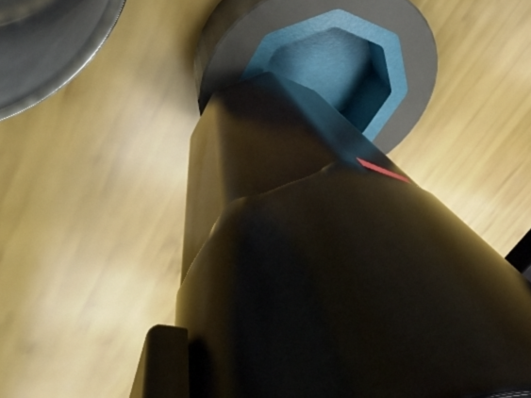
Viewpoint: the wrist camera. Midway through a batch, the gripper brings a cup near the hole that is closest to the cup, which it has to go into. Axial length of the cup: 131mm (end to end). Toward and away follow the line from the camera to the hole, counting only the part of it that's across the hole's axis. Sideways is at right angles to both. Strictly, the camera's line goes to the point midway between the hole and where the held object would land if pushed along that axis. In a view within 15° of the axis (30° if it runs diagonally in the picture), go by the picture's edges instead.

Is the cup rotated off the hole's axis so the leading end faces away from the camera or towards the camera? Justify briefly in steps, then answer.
If it were straight, the cup would be seen about 41° from end-on
It's seen about 30° from end-on
Its rear end leans 41 - 30 = 11° towards the camera, so its leading end points away from the camera
Final answer: Away
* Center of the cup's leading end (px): (261, 136)
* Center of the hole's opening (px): (322, 93)
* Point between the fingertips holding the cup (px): (188, 379)
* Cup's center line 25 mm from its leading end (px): (275, 172)
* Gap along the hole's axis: 6.8 mm
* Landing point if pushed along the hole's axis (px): (257, 125)
